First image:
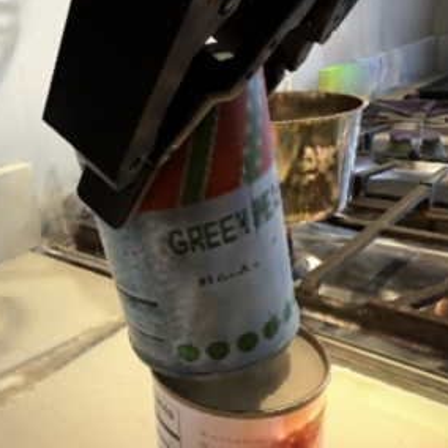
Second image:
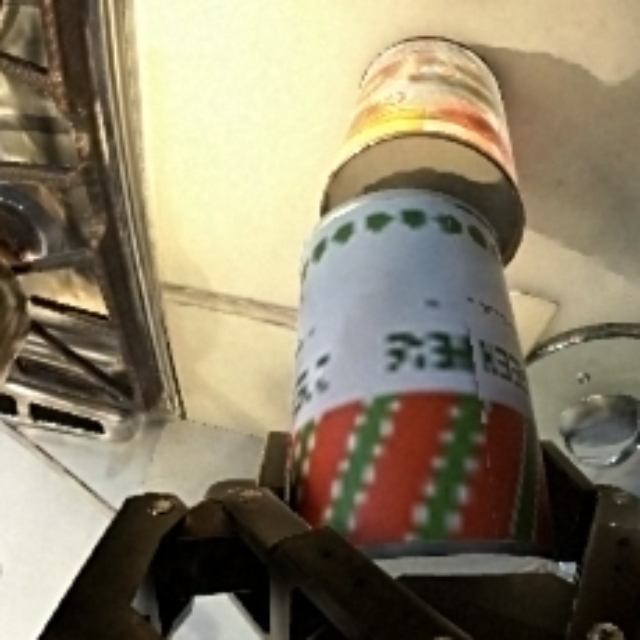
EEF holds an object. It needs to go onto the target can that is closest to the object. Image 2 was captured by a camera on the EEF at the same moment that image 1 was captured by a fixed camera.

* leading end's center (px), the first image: [210, 321]
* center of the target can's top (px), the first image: [235, 352]
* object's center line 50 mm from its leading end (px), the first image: [189, 223]
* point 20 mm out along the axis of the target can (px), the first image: [235, 312]
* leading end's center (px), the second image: [400, 267]
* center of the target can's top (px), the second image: [421, 225]
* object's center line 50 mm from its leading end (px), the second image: [410, 383]
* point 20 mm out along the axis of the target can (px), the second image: [418, 260]
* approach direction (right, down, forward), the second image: [0.18, -0.76, 0.62]
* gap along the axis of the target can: 8.1 mm
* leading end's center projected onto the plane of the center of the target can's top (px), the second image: [402, 253]
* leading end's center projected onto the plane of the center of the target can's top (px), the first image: [211, 336]
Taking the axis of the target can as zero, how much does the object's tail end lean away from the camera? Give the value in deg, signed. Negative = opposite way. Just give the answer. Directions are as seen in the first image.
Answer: -6
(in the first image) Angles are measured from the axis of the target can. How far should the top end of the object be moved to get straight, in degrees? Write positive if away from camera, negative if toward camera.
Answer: +6°
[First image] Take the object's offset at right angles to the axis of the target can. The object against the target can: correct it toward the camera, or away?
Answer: toward the camera
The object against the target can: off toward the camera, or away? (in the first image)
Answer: away
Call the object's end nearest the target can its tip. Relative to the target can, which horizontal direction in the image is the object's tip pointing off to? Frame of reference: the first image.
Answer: Right
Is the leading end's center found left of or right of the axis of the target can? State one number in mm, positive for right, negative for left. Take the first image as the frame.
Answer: -10.3
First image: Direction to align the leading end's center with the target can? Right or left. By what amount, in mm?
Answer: right, 10.3 mm
